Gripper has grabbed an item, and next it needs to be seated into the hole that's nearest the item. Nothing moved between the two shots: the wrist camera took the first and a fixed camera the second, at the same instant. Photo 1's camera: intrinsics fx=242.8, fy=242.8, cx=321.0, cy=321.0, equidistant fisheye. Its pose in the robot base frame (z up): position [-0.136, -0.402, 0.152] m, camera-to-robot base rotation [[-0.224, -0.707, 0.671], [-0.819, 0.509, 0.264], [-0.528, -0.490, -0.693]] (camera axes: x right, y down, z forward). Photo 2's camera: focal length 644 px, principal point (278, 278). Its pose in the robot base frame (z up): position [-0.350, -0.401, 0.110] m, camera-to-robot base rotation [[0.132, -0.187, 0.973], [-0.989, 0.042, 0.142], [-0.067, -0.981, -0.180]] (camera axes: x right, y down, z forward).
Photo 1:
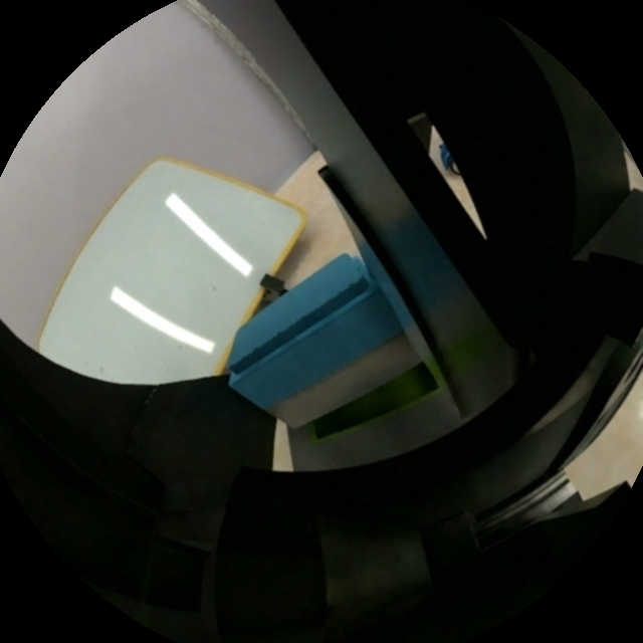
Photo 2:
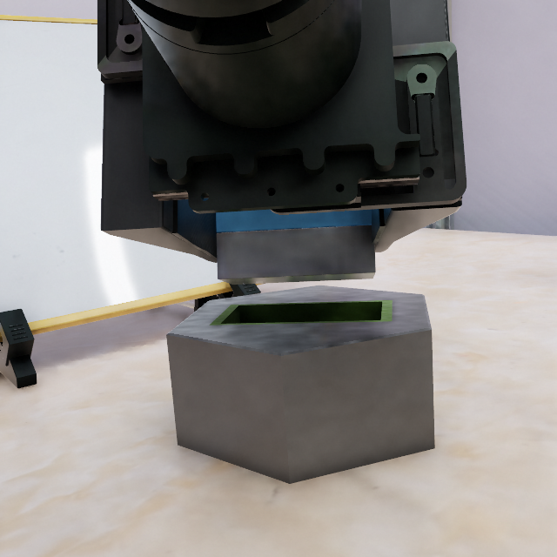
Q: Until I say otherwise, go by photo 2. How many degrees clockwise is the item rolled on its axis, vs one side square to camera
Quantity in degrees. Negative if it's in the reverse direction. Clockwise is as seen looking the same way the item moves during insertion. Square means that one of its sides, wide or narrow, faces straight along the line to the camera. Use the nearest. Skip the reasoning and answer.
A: +5
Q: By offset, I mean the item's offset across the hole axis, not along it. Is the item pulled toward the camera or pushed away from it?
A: pushed
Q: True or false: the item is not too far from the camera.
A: False
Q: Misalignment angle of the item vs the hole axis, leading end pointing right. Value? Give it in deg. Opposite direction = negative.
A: -1
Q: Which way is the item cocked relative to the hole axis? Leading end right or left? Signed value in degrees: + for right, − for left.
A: -1
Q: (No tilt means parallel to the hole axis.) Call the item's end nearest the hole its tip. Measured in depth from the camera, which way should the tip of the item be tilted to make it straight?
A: Away from the camera
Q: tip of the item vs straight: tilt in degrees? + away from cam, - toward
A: -15°
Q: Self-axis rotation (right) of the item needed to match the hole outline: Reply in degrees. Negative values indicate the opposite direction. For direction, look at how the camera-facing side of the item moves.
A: -4
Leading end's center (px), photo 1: (347, 373)
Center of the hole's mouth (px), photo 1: (365, 387)
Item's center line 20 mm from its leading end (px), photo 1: (322, 347)
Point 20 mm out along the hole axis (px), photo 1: (347, 374)
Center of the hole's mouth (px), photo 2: (304, 312)
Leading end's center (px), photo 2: (298, 279)
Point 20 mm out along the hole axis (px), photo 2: (301, 265)
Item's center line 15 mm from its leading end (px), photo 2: (297, 244)
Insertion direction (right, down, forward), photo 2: [0.07, 0.98, 0.18]
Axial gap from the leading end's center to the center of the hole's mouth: 13.4 mm
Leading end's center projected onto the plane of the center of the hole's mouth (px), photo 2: (300, 309)
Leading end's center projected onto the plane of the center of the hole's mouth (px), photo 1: (359, 381)
